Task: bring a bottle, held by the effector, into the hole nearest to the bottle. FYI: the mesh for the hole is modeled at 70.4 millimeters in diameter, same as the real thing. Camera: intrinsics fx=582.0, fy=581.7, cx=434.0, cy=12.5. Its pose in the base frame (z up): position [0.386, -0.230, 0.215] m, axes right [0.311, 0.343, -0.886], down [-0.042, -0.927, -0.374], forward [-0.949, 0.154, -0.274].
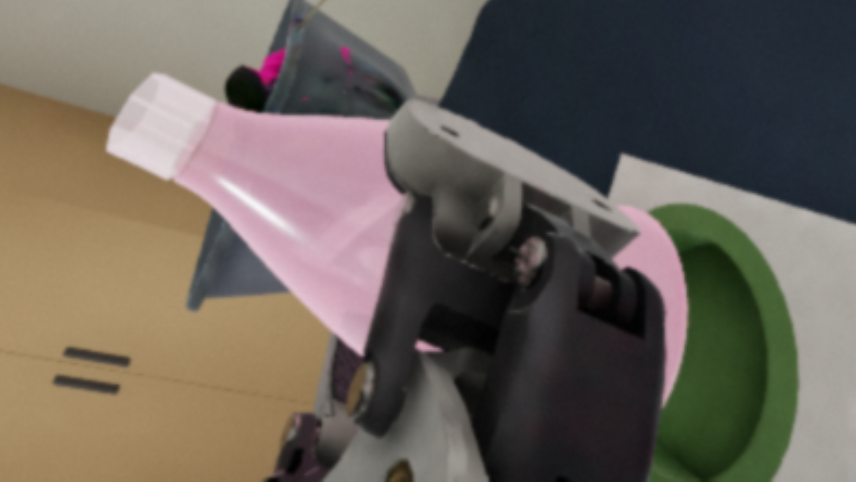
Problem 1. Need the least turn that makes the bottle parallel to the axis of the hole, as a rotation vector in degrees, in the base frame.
[5, 9, 0]

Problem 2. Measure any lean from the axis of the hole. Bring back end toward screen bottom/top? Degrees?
Toward screen bottom, 7°

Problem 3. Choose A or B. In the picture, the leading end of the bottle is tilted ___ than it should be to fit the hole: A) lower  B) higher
A

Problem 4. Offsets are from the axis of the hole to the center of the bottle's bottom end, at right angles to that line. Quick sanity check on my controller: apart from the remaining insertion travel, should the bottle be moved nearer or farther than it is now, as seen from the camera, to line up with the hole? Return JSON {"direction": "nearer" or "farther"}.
{"direction": "farther"}

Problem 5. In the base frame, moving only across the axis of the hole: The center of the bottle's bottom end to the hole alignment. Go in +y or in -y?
-y

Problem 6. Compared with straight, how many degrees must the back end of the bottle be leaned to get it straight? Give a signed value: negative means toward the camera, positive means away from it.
-7°

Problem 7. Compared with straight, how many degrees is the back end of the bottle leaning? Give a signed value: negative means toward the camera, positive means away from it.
+7°

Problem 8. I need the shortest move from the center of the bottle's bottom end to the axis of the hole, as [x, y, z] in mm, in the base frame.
[-4.8, -1.6, 0.0]
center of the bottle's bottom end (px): [616, 326]
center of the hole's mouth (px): [669, 342]
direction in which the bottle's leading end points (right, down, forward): [0.89, 0.44, 0.11]
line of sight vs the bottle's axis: 58 degrees
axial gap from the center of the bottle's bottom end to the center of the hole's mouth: 25.3 mm
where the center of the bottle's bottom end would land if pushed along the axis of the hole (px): [681, 345]
